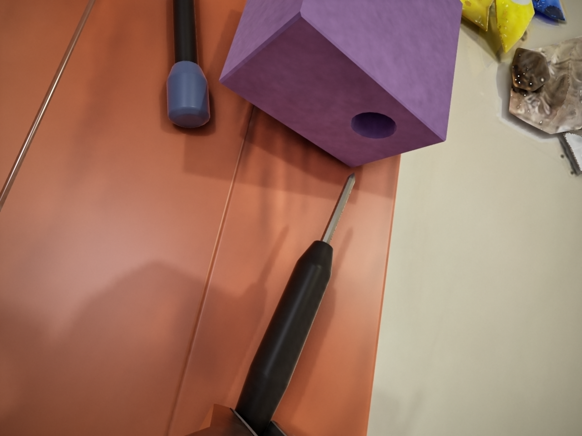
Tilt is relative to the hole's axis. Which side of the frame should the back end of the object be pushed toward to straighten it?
Right
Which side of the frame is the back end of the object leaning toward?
Left
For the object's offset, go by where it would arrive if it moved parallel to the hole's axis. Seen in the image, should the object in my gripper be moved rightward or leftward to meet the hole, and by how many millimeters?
Rightward, 2.7 mm
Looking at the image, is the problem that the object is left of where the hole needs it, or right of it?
It's left of it.
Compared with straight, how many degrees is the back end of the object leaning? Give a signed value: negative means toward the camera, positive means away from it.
-4°
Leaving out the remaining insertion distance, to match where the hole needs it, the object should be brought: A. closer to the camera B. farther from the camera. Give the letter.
B
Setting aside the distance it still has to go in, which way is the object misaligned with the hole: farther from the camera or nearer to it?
Nearer
